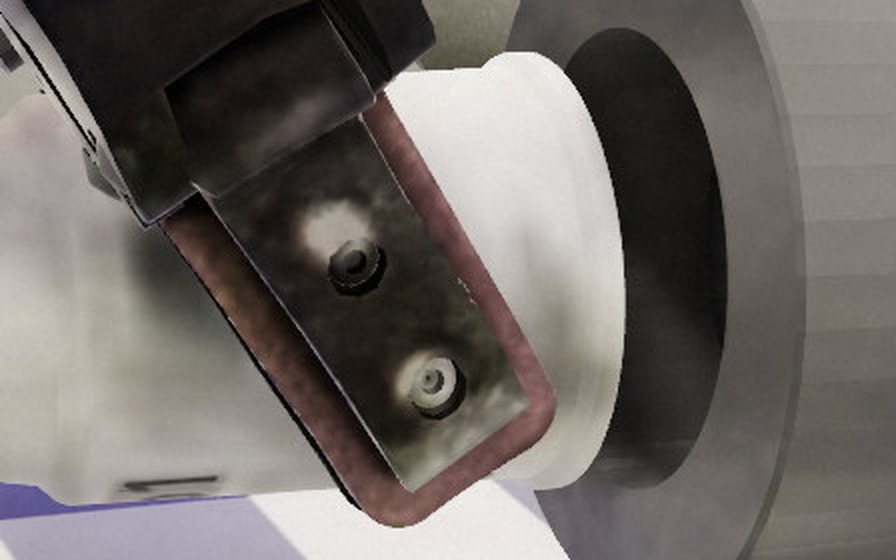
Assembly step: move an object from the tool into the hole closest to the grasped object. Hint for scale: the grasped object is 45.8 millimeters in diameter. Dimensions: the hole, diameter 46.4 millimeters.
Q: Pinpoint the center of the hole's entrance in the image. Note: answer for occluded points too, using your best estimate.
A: (619, 261)

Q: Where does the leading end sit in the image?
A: (537, 272)

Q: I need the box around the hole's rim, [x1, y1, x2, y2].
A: [529, 29, 726, 490]

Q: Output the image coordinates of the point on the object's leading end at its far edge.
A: (463, 275)

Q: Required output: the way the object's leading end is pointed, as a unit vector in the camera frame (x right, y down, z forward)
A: [0.88, -0.10, 0.46]

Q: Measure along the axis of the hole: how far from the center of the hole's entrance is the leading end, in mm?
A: 3.2 mm

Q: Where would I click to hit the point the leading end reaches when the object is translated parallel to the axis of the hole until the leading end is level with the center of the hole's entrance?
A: (565, 271)

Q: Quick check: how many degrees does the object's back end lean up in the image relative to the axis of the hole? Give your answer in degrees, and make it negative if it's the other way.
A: -0.9

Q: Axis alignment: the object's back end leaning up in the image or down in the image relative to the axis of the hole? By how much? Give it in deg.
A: Down, 0.9 degrees

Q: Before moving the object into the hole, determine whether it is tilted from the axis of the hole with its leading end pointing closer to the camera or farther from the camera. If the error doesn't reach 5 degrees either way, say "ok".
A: ok

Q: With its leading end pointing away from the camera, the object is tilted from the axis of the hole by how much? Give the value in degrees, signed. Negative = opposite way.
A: -1.4

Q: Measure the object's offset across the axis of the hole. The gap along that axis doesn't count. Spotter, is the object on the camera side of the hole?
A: No

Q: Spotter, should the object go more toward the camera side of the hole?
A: Yes
